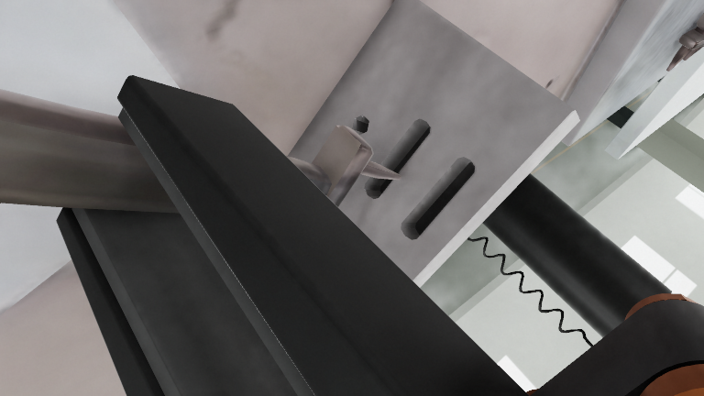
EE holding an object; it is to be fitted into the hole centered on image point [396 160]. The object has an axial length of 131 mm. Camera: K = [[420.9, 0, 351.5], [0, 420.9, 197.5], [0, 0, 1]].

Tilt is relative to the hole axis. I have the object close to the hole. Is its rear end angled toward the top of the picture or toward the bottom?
Top

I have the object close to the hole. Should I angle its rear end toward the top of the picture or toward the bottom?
Bottom

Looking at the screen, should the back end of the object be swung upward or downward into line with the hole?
downward

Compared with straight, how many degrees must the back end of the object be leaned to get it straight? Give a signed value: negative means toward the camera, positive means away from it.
-4°

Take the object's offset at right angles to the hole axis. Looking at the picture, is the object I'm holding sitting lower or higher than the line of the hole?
lower

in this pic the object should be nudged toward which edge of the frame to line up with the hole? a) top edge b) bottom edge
a

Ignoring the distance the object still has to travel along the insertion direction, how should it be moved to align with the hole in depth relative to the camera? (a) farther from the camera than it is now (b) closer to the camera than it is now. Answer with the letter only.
b

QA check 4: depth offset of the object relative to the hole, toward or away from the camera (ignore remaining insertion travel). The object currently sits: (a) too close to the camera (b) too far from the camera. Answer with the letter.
b

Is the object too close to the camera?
No.
